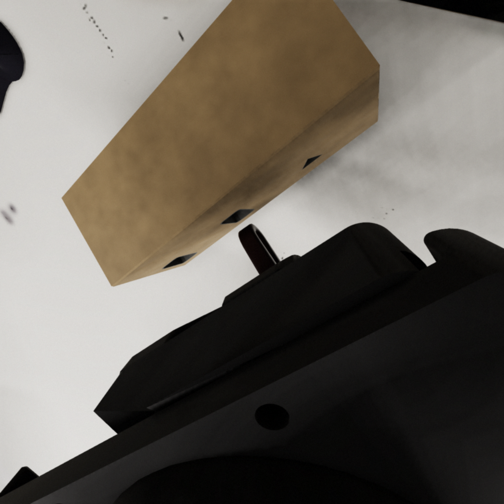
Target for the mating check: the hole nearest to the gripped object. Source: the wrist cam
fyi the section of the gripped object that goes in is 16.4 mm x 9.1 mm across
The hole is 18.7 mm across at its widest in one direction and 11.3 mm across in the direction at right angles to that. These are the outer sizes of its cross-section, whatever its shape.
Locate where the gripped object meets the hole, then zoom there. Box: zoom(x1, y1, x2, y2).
zoom(190, 180, 290, 280)
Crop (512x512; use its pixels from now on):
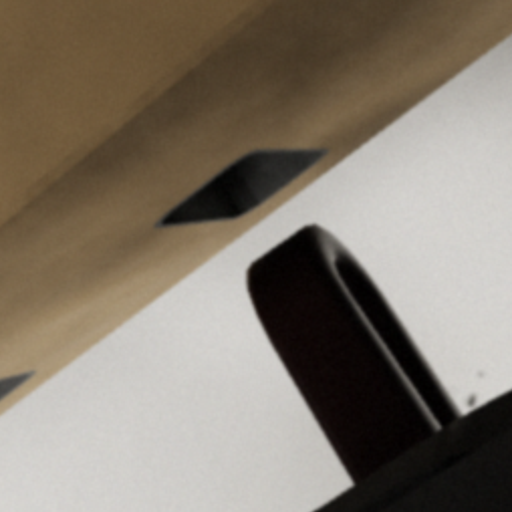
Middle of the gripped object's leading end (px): (282, 241)
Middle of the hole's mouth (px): (245, 186)
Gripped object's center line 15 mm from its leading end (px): (369, 381)
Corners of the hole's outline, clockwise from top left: (153, 225), (248, 152), (329, 151), (242, 216)
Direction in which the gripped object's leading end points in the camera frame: [-0.52, -0.84, 0.11]
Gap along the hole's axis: 6.5 mm
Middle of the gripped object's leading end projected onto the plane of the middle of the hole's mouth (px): (244, 182)
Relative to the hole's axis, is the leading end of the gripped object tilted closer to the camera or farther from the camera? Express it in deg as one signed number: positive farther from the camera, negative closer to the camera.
1
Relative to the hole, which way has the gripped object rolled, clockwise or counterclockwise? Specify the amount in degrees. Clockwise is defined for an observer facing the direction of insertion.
Clockwise, 8 degrees
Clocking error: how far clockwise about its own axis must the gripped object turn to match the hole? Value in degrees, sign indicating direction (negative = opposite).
-8
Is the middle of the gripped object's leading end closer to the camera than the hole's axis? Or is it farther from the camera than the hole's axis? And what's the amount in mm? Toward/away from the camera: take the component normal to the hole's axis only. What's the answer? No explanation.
Closer, 2.0 mm
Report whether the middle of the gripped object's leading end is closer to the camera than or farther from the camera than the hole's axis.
Closer
